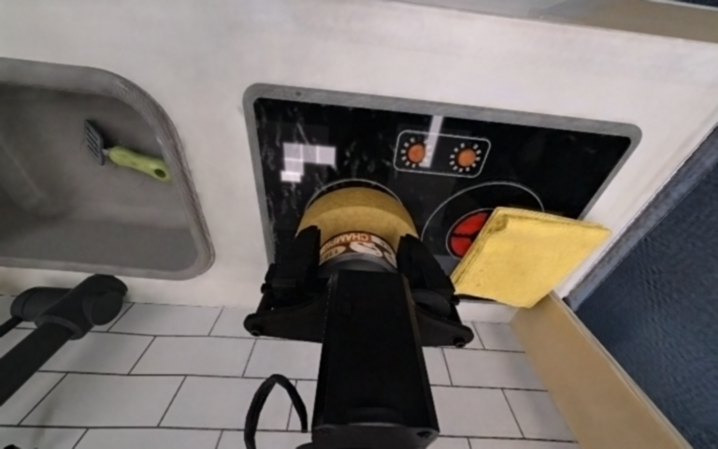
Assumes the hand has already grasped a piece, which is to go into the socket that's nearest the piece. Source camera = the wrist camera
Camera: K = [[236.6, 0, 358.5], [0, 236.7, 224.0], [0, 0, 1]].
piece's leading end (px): [356, 268]
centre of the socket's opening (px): [356, 264]
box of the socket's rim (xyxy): [316, 230, 397, 291]
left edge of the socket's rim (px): [316, 263]
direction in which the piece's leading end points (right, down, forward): [-0.02, -0.44, 0.90]
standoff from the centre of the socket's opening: 0.6 cm
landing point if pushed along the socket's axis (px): [356, 263]
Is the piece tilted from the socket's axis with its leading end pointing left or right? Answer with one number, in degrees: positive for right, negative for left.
-1
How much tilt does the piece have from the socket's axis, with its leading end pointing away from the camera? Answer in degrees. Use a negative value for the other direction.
7
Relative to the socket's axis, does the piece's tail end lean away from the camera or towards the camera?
towards
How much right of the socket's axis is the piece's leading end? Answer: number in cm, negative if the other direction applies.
-0.1
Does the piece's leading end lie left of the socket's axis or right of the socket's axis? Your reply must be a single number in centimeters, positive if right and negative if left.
-0.1
